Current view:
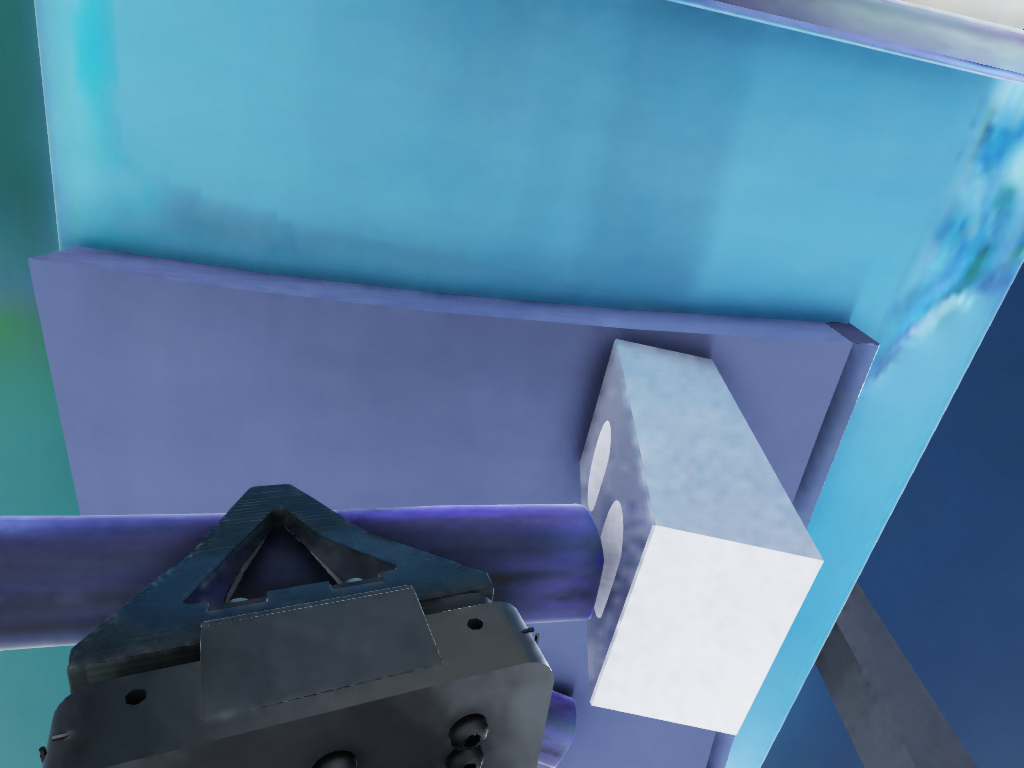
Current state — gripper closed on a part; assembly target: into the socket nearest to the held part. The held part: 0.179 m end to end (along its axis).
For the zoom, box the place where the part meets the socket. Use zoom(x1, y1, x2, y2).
zoom(140, 188, 720, 768)
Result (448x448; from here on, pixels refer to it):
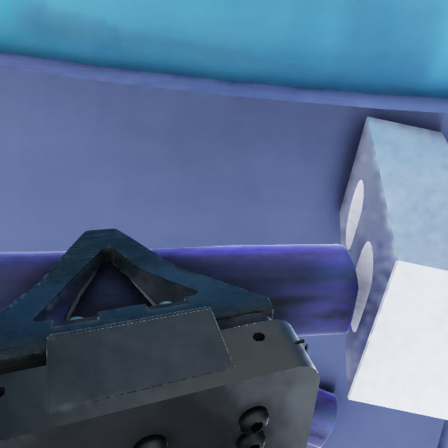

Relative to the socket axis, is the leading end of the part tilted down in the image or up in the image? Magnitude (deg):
up, 13°

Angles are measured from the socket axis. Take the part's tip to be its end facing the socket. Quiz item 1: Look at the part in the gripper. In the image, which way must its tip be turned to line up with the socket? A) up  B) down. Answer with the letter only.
B

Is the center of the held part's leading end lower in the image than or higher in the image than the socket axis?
lower

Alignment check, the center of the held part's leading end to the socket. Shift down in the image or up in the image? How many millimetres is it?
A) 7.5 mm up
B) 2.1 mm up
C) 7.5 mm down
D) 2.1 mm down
B

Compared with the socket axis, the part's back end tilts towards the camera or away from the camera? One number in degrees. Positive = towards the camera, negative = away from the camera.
11

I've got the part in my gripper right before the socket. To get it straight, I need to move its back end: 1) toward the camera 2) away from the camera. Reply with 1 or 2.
2
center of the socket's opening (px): [361, 285]
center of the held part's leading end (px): [343, 287]
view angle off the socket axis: 78°
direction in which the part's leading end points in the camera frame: [0.97, 0.03, 0.24]
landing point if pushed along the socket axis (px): [358, 290]
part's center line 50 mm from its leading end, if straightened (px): [219, 261]
